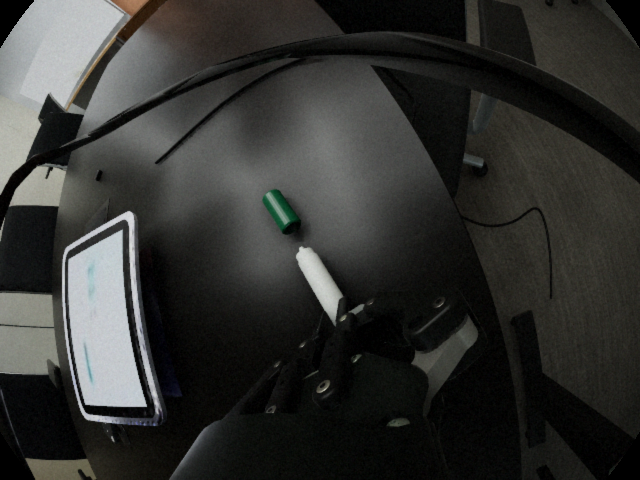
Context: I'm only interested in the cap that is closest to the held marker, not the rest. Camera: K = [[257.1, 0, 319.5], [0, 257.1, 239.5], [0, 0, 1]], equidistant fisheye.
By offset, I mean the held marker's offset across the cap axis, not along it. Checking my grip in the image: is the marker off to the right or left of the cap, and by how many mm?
Left, 3.3 mm
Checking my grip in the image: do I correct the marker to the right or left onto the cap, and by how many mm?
Right, 3.3 mm
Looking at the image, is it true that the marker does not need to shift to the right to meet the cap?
No
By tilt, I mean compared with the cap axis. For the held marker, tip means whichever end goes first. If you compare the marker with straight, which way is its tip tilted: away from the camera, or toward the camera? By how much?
Away from the camera, 7 degrees
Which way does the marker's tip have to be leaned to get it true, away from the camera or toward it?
Toward
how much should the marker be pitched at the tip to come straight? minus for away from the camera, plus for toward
+7°
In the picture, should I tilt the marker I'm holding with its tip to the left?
Yes
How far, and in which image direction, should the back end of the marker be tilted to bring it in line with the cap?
3° to the right
